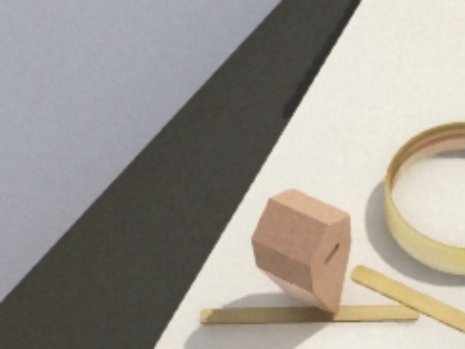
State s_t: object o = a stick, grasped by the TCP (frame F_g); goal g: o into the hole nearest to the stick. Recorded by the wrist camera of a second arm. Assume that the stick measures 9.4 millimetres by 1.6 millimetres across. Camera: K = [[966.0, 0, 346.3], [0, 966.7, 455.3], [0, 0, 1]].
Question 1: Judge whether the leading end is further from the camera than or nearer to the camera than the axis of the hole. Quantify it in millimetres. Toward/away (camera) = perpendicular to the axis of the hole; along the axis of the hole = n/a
Unclear from this view: probably between 2.0 mm nearer and 9.0 mm further. A closer look or another angle would help.
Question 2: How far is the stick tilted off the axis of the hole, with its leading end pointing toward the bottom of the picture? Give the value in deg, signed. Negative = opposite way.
-0.1
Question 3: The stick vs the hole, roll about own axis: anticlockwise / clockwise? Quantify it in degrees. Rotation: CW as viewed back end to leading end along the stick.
Unclear from this view: probably between 35.0° clockwise and 9.0° anticlockwise. A closer look or another angle would help.
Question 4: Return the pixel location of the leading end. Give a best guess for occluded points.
[353, 271]
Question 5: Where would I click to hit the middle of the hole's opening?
[331, 254]
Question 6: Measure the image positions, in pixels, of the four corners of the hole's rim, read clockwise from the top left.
[338, 242], [338, 248], [325, 266], [324, 260]
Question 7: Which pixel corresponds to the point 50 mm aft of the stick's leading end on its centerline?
[446, 314]
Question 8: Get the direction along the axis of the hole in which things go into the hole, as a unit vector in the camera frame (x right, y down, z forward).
[-0.85, -0.45, 0.27]
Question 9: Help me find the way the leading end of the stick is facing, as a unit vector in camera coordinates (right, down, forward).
[-0.85, -0.45, 0.27]
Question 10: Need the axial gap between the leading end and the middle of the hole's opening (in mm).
11.5 mm
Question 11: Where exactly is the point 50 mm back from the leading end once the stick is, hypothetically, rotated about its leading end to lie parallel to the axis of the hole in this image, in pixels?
[446, 314]
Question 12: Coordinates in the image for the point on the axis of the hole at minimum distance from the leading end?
[352, 263]
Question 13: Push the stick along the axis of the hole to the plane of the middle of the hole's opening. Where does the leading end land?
[332, 261]
